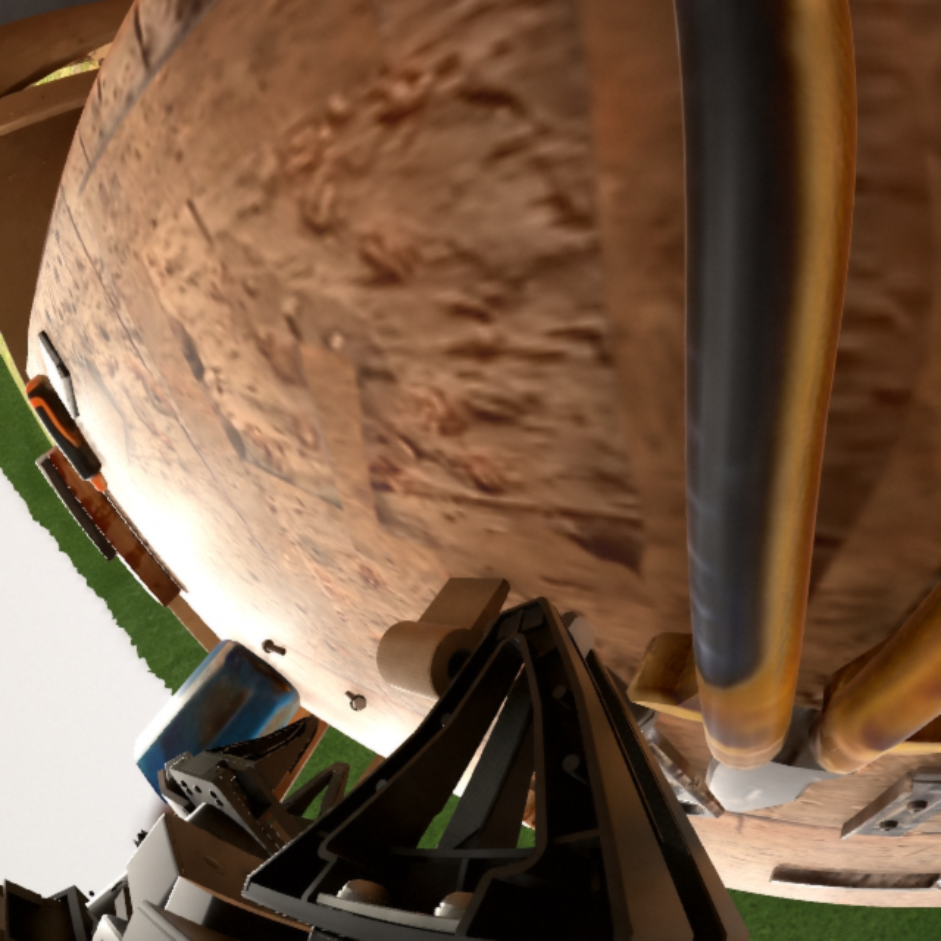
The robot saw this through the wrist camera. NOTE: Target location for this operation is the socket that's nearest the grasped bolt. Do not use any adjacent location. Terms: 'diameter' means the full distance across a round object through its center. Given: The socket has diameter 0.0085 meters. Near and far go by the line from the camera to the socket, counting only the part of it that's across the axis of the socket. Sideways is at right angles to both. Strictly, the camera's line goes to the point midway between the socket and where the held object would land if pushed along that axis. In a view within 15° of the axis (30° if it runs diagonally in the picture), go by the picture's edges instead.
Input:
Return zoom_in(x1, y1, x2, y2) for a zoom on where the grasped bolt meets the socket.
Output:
zoom_in(390, 530, 620, 760)
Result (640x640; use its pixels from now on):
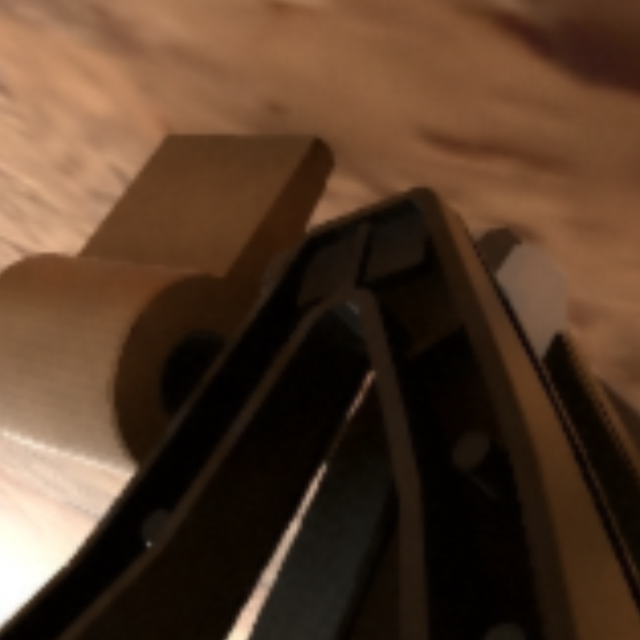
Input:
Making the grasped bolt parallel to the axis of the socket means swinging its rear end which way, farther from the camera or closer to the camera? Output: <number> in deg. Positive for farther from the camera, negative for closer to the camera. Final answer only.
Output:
-5
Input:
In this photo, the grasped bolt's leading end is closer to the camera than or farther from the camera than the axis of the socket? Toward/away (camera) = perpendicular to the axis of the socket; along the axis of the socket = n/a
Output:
Farther
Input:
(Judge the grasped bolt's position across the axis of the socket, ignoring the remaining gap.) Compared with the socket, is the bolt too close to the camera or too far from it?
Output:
Too far
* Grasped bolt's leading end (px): x=282, y=285
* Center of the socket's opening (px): x=199, y=381
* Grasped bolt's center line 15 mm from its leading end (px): x=423, y=300
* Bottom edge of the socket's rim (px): x=191, y=429
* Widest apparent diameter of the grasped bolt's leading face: 74 px
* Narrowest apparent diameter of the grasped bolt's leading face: 46 px
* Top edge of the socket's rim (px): x=206, y=333
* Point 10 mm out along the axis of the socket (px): x=285, y=397
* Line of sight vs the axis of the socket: 44°
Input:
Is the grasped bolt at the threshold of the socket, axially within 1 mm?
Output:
Yes
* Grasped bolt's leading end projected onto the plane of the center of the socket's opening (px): x=279, y=284
